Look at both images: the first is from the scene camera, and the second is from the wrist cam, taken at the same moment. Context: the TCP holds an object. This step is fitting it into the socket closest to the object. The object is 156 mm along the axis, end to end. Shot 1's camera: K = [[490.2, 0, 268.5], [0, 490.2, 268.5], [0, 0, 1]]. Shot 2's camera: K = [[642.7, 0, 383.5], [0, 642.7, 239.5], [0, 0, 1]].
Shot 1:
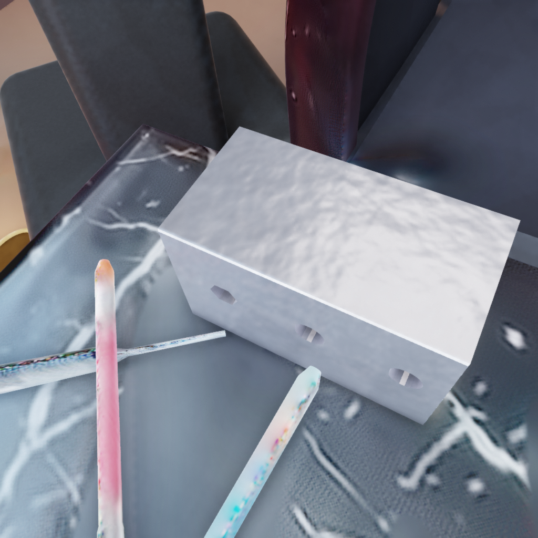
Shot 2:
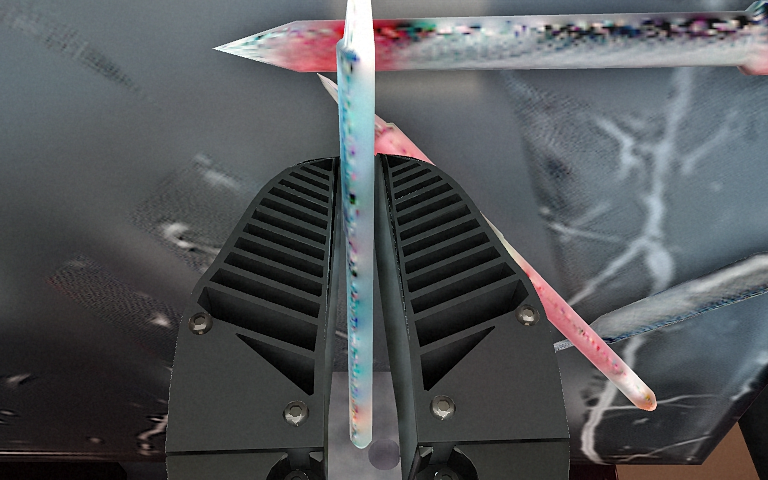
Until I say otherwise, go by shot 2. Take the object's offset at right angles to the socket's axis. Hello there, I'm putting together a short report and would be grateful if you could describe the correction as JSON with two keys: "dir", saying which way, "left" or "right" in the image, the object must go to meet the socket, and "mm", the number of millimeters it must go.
{"dir": "right", "mm": 7.1}
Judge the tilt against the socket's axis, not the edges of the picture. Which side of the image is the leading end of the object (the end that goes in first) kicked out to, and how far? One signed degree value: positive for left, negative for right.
3.8°
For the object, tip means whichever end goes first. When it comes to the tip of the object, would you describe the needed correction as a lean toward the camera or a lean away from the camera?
Away
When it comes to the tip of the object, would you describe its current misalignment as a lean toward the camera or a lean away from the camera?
Toward
